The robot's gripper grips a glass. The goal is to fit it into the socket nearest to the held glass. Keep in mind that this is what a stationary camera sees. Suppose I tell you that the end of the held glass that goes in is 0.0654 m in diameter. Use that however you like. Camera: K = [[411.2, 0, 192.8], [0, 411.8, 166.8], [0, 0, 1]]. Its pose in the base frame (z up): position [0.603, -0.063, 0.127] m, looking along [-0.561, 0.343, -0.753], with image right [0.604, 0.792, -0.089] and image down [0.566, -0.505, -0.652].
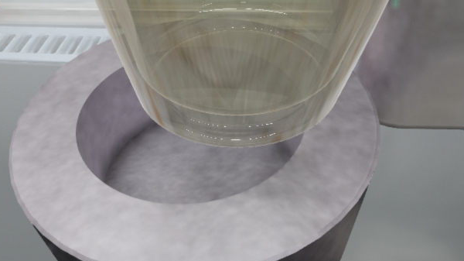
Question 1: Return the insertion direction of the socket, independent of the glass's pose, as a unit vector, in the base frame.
[0.00, 0.00, -1.00]
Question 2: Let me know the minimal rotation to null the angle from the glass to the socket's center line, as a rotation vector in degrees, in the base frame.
[2, 0, 0]
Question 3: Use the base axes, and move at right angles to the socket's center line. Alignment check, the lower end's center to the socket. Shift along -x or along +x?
-x
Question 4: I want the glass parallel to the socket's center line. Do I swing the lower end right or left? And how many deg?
1° right
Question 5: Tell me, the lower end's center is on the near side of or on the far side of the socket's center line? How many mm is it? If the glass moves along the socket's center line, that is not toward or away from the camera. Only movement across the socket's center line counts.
4 mm to the near side
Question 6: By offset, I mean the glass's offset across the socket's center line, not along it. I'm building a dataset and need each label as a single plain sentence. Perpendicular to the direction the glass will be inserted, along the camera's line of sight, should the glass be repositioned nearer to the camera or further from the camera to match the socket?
It should be repositioned further from the camera.
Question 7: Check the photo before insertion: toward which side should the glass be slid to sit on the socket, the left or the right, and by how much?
The left, 14 mm
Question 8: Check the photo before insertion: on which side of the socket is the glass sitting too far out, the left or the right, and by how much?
The right, 14 mm
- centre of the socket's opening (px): (189, 111)
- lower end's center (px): (235, 79)
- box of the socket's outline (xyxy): [75, 46, 306, 204]
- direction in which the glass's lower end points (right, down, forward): [0.06, 0.66, 0.75]
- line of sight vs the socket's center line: 49°
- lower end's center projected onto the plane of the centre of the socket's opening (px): (236, 116)
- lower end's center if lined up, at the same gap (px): (184, 74)
